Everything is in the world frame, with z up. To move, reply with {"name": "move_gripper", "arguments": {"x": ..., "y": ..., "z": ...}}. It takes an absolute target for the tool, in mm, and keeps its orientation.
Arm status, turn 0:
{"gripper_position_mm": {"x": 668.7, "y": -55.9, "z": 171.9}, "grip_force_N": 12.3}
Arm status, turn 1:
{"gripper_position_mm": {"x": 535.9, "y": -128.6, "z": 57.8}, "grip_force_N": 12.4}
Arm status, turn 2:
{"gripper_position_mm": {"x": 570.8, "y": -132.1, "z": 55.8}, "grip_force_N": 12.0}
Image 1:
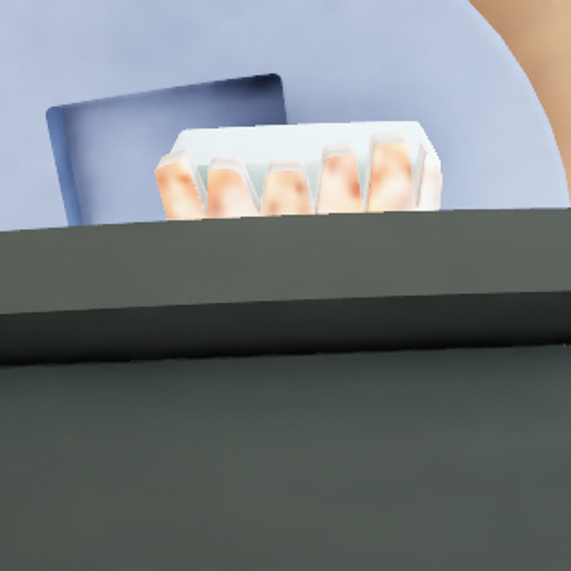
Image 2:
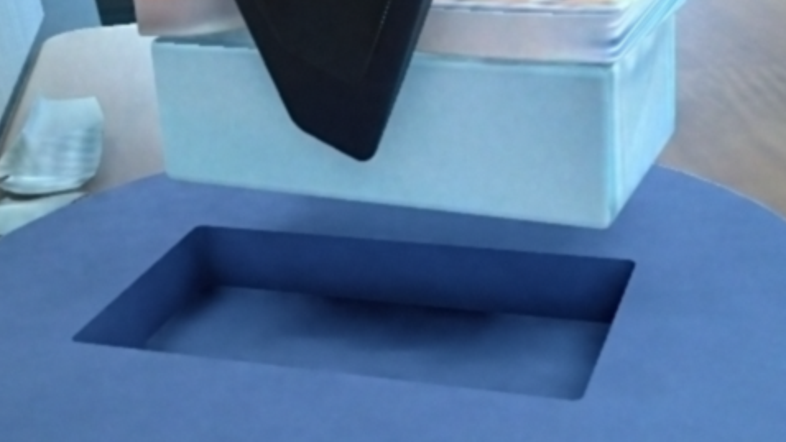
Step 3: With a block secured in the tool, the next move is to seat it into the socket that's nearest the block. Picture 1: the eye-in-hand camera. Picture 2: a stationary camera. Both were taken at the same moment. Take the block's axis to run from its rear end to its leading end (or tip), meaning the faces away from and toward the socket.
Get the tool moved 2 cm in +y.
{"name": "move_gripper", "arguments": {"x": 570.8, "y": -112.1, "z": 55.8}}
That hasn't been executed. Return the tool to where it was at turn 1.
{"name": "move_gripper", "arguments": {"x": 535.9, "y": -128.6, "z": 57.8}}
